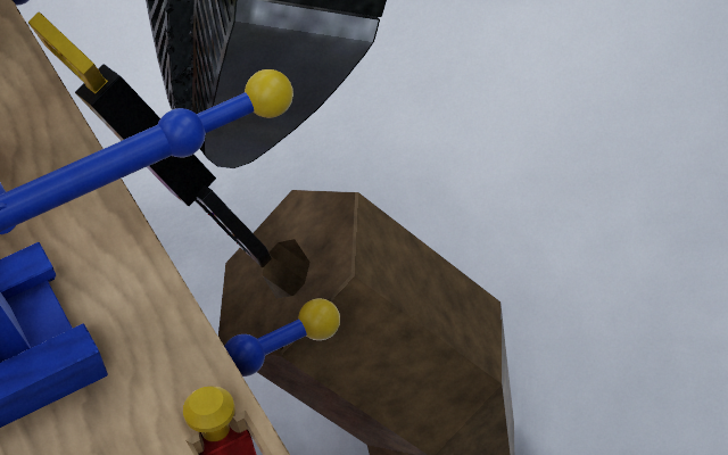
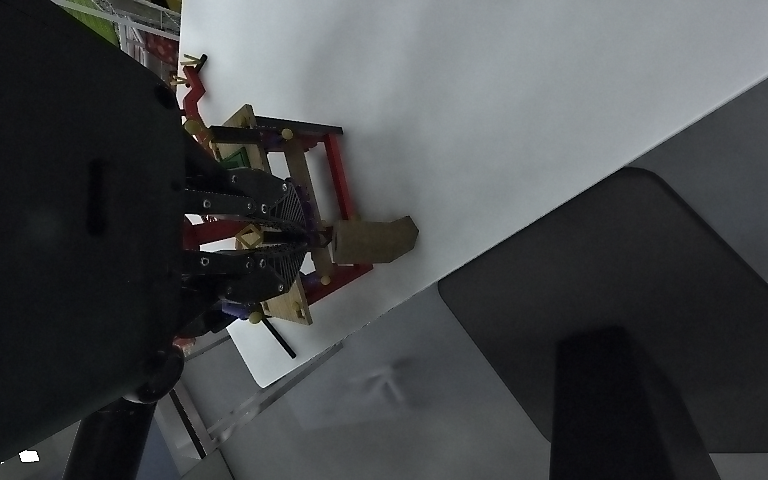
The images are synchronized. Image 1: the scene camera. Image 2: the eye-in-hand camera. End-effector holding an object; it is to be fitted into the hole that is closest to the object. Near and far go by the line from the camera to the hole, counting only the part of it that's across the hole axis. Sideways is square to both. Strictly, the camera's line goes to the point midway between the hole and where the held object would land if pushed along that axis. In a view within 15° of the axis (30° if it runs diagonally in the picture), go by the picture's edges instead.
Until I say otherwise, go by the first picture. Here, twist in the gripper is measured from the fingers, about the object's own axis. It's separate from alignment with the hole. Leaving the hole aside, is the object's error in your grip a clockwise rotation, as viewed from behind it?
No
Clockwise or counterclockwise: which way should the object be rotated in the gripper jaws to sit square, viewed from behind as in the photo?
Clockwise
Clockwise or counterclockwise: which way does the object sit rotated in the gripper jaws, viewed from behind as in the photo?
Counterclockwise
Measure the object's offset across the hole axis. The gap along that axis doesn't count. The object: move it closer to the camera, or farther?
Closer
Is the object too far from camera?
Yes
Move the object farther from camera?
No
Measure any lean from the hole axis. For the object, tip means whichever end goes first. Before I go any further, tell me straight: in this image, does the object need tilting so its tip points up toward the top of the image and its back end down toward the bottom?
Yes
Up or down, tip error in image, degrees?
Down 9°
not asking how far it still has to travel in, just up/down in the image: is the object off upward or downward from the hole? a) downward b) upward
a
